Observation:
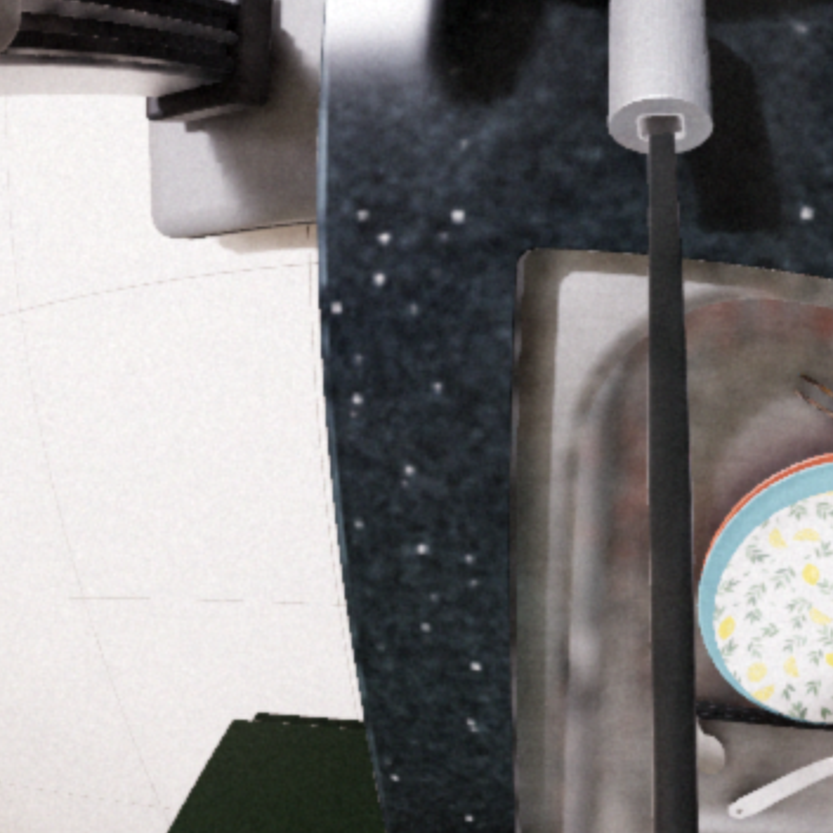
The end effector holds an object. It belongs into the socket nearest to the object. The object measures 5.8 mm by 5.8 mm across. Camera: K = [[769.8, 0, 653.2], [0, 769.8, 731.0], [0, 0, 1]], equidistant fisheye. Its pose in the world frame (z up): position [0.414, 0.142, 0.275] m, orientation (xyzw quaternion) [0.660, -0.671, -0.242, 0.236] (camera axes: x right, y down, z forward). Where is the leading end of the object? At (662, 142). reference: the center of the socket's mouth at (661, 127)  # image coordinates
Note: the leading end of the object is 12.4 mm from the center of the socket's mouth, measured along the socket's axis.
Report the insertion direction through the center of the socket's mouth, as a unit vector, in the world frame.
[0.84, 0.00, -0.54]

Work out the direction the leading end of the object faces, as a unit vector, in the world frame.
[0.47, 0.00, -0.89]

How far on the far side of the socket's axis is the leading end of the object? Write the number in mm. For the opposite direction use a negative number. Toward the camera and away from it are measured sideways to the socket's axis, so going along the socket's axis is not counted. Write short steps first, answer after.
Leading end at (662, 142), socket at (661, 127)
Gap along the axis ≈ 12.4 mm
Pushed straight in, it lands at (661, 104)
Its miss has a component of 22.5 px nearer to the camera
Scale that way ≈ 2.38 px/mm
Offset = 22.5 / 2.38 = 9.5 mm
Answer: -9.5

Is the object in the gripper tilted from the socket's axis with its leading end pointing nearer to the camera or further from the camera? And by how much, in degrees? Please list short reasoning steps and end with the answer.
If it were straight, the object would be seen about 53° from end-on
It's seen about 23° from end-on
Its tail end leans 53 - 23 = 30° nearer to the camera, so its leading end points further from the camera
Answer: further, 30°

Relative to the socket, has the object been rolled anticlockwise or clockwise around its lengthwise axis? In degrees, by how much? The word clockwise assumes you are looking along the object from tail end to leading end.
Unclear from this view: probably between 4° clockwise and 38° anticlockwise. I'd look again from closer, or from another side.
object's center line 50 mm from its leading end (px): (665, 247)
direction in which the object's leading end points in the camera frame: [0.00, -0.92, 0.39]
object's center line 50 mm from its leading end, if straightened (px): (666, 330)
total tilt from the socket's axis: 30°
